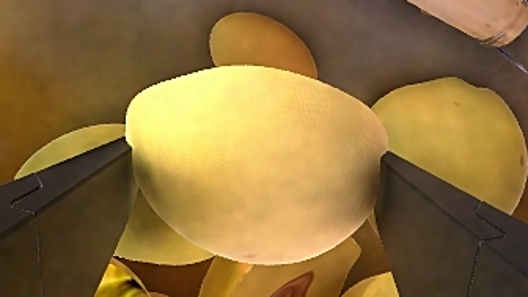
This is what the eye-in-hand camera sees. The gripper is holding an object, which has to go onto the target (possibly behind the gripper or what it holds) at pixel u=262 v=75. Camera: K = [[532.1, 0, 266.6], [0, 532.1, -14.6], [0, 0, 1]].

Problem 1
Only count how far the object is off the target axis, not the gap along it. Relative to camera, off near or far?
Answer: Far
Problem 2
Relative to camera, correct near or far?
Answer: Near
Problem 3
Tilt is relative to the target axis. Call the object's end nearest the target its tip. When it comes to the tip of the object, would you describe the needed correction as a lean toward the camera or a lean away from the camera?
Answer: Away
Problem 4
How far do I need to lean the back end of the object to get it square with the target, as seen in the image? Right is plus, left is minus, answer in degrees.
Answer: 2°
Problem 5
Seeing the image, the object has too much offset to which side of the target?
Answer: The left
